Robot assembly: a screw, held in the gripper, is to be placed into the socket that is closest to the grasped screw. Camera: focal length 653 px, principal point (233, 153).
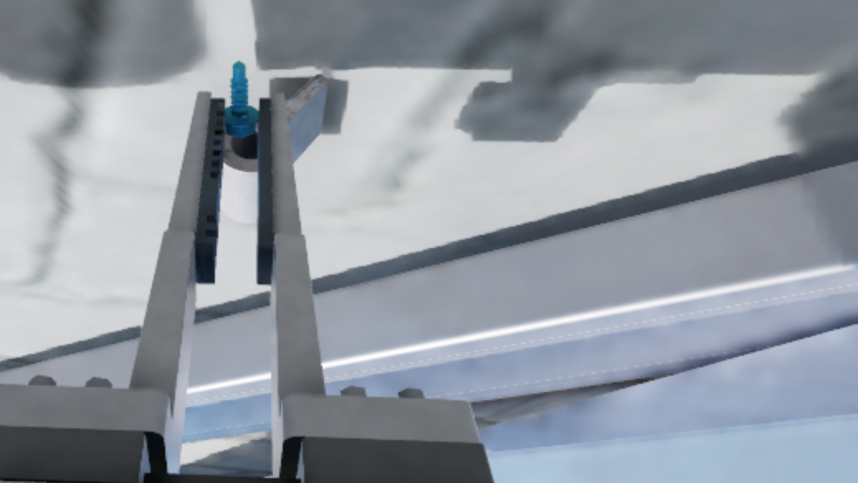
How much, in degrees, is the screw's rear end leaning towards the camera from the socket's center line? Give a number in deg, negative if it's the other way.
-17
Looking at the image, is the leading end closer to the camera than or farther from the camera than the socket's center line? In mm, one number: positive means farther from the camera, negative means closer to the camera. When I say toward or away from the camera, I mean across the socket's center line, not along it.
-1
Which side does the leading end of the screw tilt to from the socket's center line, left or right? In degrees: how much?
Right, 1°
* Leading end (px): (240, 130)
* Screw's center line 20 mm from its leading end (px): (238, 63)
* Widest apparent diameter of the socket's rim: 41 px
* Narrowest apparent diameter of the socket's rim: 32 px
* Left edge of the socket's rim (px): (230, 143)
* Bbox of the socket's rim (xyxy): [230, 127, 271, 159]
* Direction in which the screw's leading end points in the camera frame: [0.02, 0.81, 0.58]
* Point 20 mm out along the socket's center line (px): (251, 93)
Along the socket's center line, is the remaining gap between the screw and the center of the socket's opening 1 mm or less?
No
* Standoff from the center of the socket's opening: 6 mm
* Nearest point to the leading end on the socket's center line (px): (251, 128)
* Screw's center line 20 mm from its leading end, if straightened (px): (239, 77)
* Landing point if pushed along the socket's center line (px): (240, 144)
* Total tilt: 17°
